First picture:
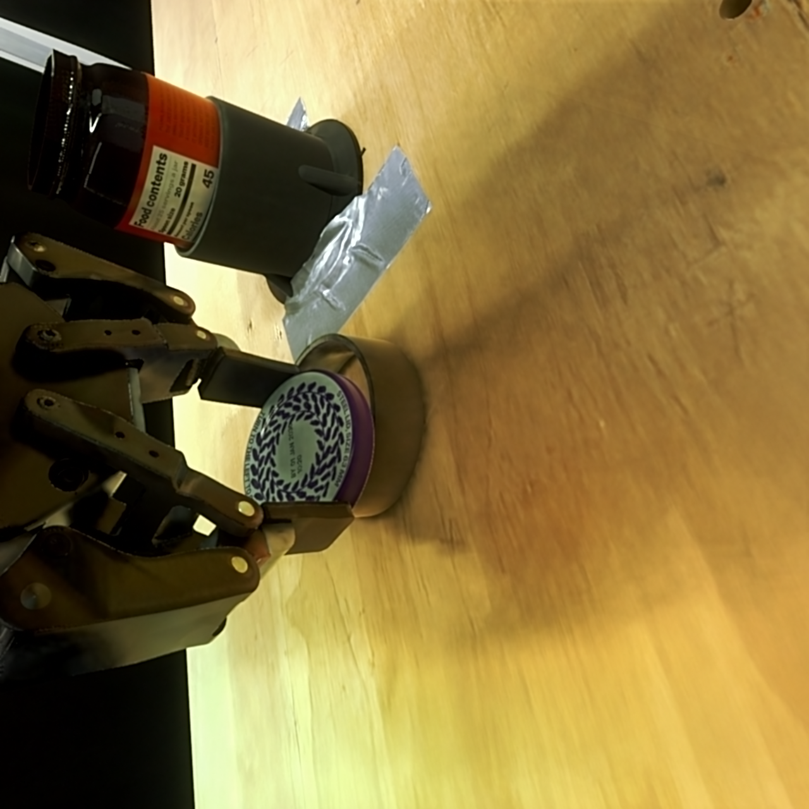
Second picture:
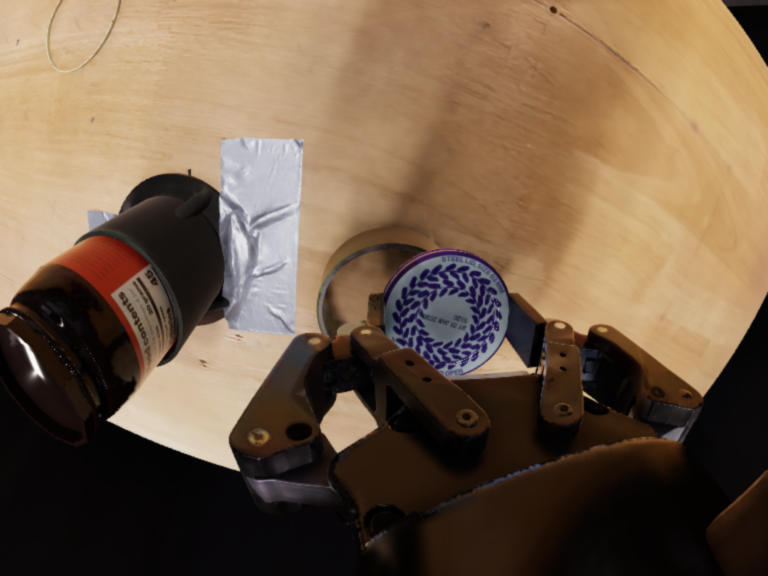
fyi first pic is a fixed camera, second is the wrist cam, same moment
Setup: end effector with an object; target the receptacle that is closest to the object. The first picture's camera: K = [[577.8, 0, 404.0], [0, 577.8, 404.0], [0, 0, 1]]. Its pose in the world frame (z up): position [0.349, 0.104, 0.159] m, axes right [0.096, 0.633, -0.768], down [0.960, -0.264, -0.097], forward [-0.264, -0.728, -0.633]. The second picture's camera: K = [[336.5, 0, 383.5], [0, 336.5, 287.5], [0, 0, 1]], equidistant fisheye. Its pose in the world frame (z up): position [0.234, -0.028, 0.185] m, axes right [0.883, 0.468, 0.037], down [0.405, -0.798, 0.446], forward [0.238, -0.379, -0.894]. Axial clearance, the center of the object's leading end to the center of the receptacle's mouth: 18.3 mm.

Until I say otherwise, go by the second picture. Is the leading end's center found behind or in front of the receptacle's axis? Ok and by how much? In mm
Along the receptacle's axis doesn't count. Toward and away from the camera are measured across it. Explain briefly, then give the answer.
The second picture: leading end at x=445, y=313, receptacle at x=390, y=314
The first picture: leading end at x=312, y=455, receptacle at x=320, y=426
Let g be the gap along the axis, d the offset away from the second picture's camera, and s the offset to the right in the second picture
s ≈ 28.2 mm
In the second picture it looks 2.5 mm out along the axis: 0.52 g + 0.85 d - 0.12 s = 2.5
In the first picture it looks 2.1 mm out along the axis: 0.85 g + 0.27 d - 0.44 s = 2.1
Solving: g = 18.5 mm, d = -4.4 mm
=> In front, 4.4 mm
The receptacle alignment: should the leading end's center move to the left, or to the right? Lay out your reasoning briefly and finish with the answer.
Leading end at x=445, y=313, receptacle at x=390, y=314
Gap along the axis ≈ 18.3 mm
Pushed straight in, it lands at x=438, y=296
Its miss has a component of 51.1 px to the right
Scale that way ≈ 1.81 px/mm
Offset = 51.1 / 1.81 = 28.2 mm
=> Left
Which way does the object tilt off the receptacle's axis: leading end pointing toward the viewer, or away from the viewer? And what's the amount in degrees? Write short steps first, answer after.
Leading end at x=445, y=313
10 mm back along its center line: x=449, y=320
If it were straight, that would be at x=449, y=324
The difference has a component of 3.7 px toward the viewer
At about 1.73 px/mm, that's 3.7 / 1.73 = 2.1 mm
Its rear end leans asin(2.1 / 10) = 12° that way, so its leading end points away from the viewer
=> Away, 12°
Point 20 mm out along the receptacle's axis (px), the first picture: x=279, y=423
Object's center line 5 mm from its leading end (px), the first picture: x=302, y=452
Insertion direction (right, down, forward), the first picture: [0.77, 0.10, 0.63]
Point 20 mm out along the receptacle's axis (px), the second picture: x=392, y=334
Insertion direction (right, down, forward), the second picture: [-0.04, -0.45, 0.89]
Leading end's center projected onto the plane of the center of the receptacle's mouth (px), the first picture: x=351, y=457
